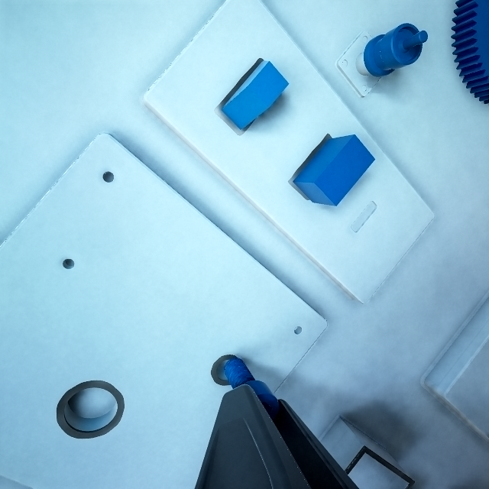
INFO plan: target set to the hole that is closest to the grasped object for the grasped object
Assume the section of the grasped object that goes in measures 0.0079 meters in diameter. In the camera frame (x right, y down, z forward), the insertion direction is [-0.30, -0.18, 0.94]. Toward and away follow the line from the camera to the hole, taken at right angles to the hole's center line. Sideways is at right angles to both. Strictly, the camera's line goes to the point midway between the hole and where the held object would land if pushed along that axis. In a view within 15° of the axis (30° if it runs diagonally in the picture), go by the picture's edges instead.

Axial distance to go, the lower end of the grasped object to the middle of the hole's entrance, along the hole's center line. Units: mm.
5 mm

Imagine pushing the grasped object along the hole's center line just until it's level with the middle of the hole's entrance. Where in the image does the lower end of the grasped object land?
[230, 360]

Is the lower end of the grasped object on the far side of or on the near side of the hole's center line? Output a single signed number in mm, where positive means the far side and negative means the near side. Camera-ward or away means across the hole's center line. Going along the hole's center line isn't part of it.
-3

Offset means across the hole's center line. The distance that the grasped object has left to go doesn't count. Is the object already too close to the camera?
Yes

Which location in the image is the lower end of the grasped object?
[233, 366]

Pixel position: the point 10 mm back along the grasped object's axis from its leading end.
[242, 381]

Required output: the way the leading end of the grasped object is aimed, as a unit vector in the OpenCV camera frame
[-0.32, -0.17, 0.93]

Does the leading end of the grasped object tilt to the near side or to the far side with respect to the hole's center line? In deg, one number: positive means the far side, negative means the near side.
0.1

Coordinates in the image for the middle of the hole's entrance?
[227, 370]

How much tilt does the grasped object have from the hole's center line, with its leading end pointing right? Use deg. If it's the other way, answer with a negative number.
-1.2

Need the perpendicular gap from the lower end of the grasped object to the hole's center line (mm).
4
